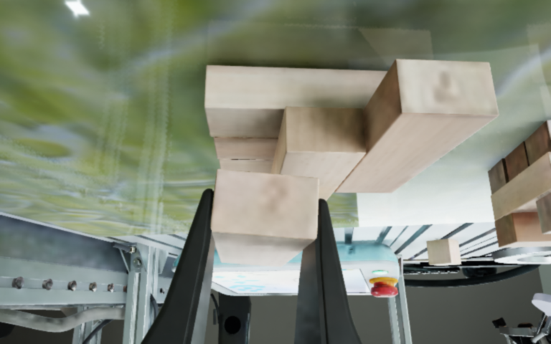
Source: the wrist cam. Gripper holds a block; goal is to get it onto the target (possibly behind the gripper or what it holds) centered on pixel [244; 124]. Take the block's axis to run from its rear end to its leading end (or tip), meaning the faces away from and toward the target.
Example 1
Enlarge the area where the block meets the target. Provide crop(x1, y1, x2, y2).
crop(180, 70, 380, 270)
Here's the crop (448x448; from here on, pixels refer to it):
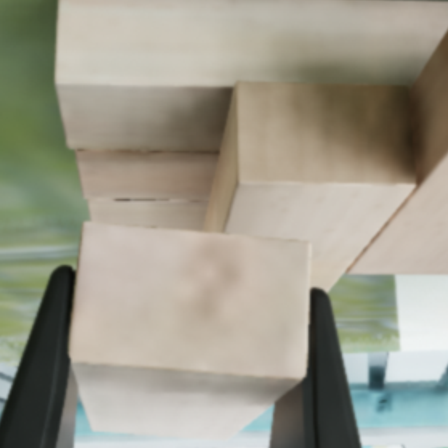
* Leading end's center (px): (177, 308)
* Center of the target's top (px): (143, 120)
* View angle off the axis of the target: 66.2 degrees
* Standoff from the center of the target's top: 28.1 mm
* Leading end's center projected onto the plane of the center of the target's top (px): (178, 126)
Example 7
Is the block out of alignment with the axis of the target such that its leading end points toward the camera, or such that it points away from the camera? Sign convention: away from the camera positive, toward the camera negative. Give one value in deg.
0.4
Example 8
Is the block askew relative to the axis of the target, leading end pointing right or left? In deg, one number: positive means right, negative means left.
4.2
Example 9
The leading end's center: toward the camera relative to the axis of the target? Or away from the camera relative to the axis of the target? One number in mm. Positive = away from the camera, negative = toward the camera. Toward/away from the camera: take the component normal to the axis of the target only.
1.8
